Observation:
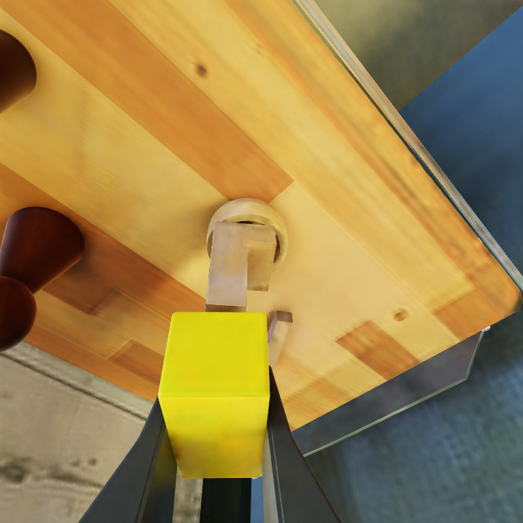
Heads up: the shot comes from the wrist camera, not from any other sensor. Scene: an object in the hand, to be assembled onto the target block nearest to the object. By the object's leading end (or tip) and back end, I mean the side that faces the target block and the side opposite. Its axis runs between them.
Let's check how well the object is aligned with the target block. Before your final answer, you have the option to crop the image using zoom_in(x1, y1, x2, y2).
zoom_in(120, 290, 320, 490)
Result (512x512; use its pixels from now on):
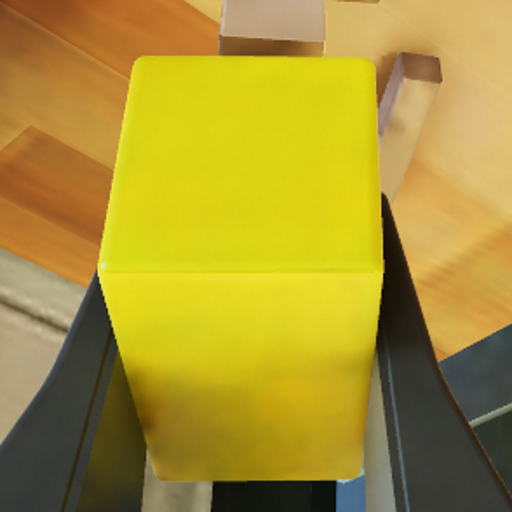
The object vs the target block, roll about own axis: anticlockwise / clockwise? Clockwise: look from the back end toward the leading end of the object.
anticlockwise
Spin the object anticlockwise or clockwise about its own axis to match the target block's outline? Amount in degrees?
4° clockwise
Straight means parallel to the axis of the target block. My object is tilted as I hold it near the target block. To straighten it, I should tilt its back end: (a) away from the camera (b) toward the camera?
b
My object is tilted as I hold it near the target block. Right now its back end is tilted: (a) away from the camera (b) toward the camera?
a
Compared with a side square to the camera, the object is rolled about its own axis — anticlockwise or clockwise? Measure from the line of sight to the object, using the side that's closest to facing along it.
anticlockwise
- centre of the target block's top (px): (267, 111)
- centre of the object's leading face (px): (261, 188)
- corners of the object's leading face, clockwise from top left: (132, 51), (375, 52), (357, 291), (175, 291)
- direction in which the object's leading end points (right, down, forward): [-0.02, -0.69, 0.72]
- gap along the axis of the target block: 0.014 m
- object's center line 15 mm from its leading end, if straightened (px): (256, 284)
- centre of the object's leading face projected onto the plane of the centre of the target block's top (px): (266, 111)
